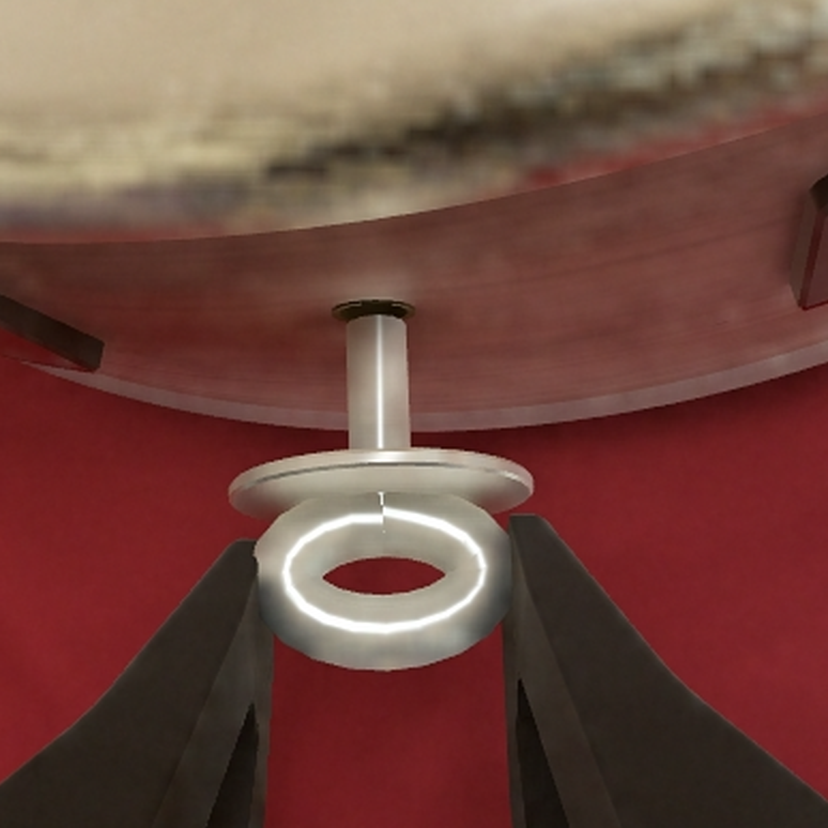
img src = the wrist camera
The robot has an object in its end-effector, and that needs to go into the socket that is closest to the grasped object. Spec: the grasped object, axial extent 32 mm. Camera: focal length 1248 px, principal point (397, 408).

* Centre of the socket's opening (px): (373, 314)
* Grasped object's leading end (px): (375, 325)
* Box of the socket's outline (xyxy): [339, 305, 407, 322]
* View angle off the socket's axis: 76°
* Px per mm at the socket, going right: 10.7
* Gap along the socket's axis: 1 mm
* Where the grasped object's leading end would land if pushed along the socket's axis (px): (375, 314)
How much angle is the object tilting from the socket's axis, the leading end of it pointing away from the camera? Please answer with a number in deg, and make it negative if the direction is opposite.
+6
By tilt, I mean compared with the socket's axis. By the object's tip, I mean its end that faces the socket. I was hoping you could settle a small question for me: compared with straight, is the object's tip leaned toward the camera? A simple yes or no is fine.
No
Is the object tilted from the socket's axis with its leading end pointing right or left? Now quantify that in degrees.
Left, 1°
